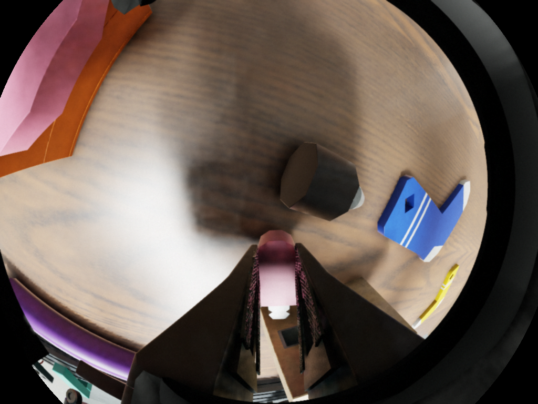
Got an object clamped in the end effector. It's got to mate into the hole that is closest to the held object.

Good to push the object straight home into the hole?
Not yet. Swing the object's tail end 2° toward the camera, pivoting on its leading end. Roll it 16° counterclockwise, as seen from its tail end. Shift the object 13.2 mm right and 7.4 mm toward the camera. Then slide it straight in.
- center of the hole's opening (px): (299, 334)
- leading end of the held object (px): (279, 316)
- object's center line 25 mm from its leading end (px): (278, 288)
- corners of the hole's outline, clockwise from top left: (280, 331), (311, 322), (319, 336), (286, 346)
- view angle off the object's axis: 39°
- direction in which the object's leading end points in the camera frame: [0.06, 0.95, 0.30]
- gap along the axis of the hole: 10.1 mm
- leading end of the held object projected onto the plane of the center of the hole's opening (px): (279, 325)
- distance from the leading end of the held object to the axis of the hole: 15.1 mm
